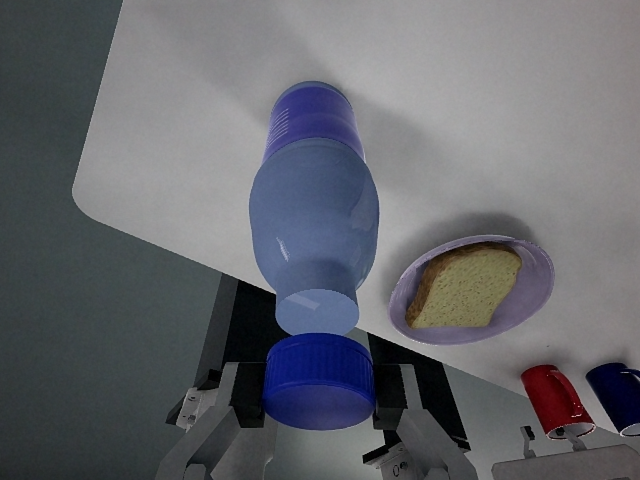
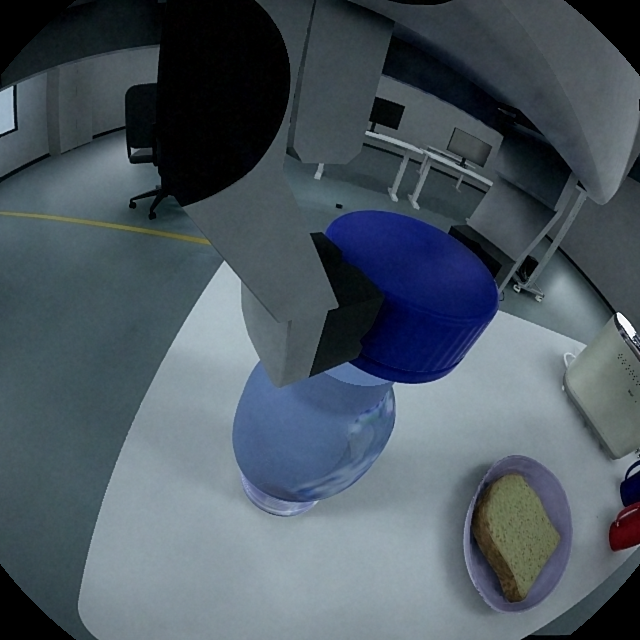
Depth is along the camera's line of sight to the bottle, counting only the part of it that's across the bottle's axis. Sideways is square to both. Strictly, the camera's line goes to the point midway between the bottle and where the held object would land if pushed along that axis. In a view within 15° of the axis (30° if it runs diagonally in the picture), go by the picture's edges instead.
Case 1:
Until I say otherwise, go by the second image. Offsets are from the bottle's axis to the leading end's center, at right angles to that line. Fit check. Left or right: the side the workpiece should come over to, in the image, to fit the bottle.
Left

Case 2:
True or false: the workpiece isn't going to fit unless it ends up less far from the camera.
False

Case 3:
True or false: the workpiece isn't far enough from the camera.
True

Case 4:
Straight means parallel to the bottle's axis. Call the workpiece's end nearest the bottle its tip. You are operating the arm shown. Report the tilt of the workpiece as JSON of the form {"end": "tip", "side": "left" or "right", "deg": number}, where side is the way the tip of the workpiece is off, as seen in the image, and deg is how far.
{"end": "tip", "side": "right", "deg": 2}

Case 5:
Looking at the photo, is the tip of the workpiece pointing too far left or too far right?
It's pointing too far right.

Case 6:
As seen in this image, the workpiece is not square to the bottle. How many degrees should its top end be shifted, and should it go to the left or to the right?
2 degrees, to the right

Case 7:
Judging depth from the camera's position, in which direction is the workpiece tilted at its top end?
Toward the camera's position

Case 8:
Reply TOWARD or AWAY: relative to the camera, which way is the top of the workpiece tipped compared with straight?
TOWARD
